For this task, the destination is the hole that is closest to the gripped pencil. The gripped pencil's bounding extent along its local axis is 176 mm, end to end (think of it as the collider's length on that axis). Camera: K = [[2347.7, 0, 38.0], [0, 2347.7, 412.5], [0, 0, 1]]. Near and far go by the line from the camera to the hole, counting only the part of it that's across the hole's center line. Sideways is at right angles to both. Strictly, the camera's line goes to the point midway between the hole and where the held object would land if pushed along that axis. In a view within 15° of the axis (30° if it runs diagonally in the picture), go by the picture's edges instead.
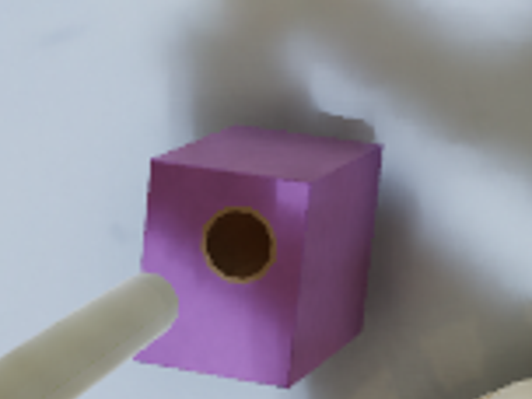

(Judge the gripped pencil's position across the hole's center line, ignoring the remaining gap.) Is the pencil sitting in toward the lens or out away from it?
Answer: in
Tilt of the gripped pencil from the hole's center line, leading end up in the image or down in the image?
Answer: up
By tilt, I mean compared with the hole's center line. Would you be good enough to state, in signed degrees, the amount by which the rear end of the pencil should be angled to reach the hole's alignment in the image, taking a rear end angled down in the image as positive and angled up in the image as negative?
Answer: -2°
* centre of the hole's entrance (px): (238, 244)
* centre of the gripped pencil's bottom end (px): (152, 301)
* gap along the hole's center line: 46.7 mm
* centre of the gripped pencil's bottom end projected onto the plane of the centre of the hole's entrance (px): (273, 233)
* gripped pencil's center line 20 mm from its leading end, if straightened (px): (87, 336)
